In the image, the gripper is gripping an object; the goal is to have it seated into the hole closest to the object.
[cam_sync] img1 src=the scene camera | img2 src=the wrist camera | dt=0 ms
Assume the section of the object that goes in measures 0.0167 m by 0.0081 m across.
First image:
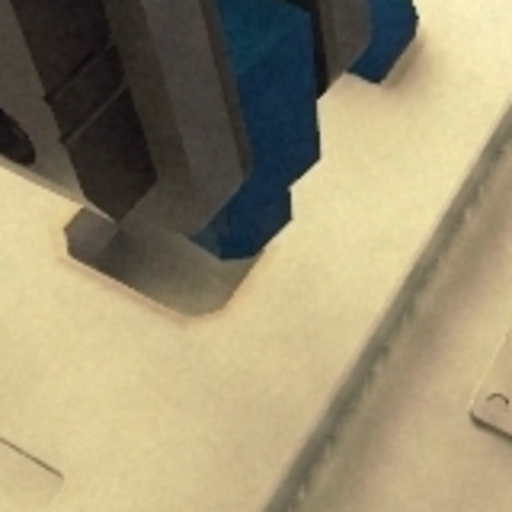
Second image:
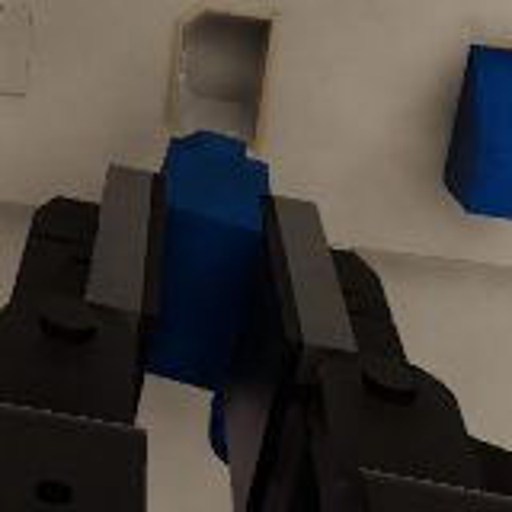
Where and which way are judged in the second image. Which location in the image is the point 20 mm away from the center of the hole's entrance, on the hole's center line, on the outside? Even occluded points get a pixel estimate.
(213, 162)

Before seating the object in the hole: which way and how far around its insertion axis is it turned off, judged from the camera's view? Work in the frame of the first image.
clockwise 10.9°

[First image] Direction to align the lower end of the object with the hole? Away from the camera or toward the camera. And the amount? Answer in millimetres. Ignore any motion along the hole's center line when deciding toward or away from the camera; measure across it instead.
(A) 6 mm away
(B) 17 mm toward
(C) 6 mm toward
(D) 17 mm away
A

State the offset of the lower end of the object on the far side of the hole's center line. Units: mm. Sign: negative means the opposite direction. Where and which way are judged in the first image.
-6

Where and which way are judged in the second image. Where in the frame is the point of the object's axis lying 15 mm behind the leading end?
(195, 250)

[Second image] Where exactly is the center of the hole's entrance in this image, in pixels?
(220, 81)

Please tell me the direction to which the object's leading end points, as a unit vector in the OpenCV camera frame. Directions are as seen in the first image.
[0.10, 0.67, 0.73]

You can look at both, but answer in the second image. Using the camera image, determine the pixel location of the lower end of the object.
(196, 189)

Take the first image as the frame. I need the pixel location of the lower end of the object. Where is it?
(201, 203)

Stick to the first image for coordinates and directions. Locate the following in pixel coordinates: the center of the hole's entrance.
(157, 247)

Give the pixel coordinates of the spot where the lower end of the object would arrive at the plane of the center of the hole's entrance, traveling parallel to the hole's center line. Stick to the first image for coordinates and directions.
(206, 287)

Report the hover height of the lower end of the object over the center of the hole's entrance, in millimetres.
16

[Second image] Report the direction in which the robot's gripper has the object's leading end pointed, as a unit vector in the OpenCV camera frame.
[0.05, -0.34, 0.94]

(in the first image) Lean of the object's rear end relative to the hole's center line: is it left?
Yes

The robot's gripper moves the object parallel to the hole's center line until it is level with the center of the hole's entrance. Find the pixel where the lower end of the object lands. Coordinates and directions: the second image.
(202, 124)

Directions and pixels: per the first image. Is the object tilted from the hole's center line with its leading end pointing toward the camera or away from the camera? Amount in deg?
5.6 deg toward

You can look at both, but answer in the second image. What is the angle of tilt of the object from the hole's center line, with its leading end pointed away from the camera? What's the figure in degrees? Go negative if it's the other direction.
6.6

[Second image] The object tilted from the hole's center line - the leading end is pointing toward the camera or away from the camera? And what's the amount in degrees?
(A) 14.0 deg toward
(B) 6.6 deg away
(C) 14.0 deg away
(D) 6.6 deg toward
B
